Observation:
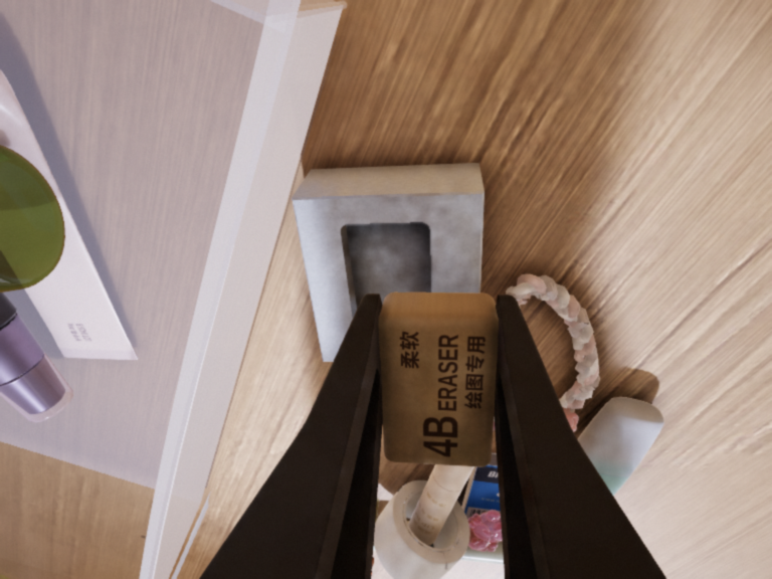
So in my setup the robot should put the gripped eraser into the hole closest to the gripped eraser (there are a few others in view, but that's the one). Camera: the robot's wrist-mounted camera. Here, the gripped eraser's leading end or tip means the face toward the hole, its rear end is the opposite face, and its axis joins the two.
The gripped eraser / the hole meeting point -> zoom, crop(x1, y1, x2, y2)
crop(240, 80, 620, 460)
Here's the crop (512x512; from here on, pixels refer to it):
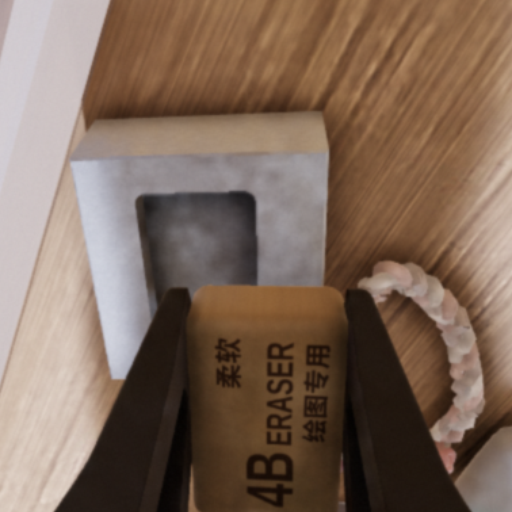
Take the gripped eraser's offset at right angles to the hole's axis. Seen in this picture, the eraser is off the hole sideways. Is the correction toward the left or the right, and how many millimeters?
Toward the left, 15 mm
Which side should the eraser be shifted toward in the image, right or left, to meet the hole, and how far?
Left, 15 mm
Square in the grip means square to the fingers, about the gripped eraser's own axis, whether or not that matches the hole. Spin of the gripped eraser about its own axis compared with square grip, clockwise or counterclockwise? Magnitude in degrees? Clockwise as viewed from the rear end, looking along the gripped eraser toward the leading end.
1° clockwise
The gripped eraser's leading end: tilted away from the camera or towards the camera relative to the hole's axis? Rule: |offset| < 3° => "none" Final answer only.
Away
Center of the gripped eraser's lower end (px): (266, 382)
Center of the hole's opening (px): (200, 272)
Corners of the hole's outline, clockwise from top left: (133, 194), (255, 190), (259, 341), (154, 341)
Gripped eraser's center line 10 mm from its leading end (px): (265, 414)
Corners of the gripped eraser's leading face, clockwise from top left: (194, 281), (342, 283), (332, 473), (201, 467)
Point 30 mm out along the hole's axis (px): (185, 356)
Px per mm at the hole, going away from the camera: 3.7
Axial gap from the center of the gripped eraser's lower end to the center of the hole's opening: 36 mm
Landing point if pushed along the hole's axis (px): (268, 274)
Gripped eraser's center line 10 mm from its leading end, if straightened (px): (266, 422)
